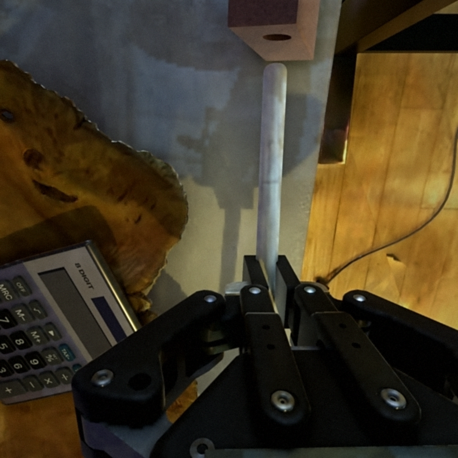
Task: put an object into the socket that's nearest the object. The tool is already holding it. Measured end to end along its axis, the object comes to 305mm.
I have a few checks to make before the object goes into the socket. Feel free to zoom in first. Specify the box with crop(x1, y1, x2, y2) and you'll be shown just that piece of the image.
crop(200, 0, 350, 150)
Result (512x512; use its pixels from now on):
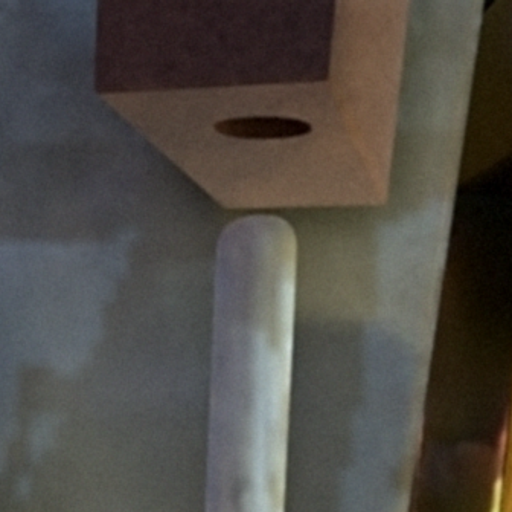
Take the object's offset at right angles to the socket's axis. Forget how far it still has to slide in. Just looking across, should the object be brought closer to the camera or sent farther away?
closer
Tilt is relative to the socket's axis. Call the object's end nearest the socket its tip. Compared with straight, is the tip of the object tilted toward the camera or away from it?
The tip is tilted 9° away from the camera.
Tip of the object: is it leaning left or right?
Left.
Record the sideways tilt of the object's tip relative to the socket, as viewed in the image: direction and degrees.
Left, 3°
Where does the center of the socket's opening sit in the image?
[262, 128]
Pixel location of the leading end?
[257, 218]
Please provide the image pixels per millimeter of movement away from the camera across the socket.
2.1
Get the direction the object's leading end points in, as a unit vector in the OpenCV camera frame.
[0.02, -0.99, -0.15]
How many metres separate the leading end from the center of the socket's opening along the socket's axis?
0.0105 m
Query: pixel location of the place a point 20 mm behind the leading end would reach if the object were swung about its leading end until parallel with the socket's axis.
[245, 371]
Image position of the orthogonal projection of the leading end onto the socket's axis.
[255, 215]
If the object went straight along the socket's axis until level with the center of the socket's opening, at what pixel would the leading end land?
[265, 132]
